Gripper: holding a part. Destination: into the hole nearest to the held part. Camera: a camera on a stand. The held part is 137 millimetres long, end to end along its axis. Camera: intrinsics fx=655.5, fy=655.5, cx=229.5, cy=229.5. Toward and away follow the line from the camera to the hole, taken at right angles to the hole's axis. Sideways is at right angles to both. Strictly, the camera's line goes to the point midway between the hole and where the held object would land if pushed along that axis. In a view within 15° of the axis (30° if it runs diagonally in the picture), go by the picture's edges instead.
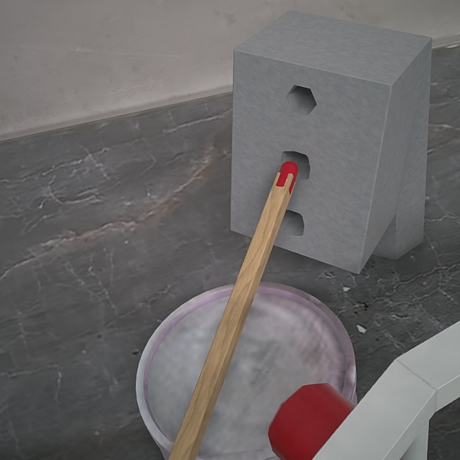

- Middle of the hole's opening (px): (295, 165)
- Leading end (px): (292, 162)
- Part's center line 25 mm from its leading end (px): (272, 215)
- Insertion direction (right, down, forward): [0.48, -0.52, 0.70]
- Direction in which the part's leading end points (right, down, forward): [0.33, -0.83, 0.45]
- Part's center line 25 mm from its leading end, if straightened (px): (262, 194)
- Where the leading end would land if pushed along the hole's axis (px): (293, 161)

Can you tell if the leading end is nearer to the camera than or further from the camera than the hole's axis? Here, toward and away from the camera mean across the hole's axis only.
Nearer

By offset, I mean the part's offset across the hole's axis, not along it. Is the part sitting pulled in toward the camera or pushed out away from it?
Pulled in toward the camera, 1.0 mm.

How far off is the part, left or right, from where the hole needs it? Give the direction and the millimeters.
1.7 mm left

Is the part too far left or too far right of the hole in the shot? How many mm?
Left, 1.7 mm

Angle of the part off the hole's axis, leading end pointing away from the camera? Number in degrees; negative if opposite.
-16

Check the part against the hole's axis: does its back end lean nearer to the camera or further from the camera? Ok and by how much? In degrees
16° further
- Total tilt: 24°
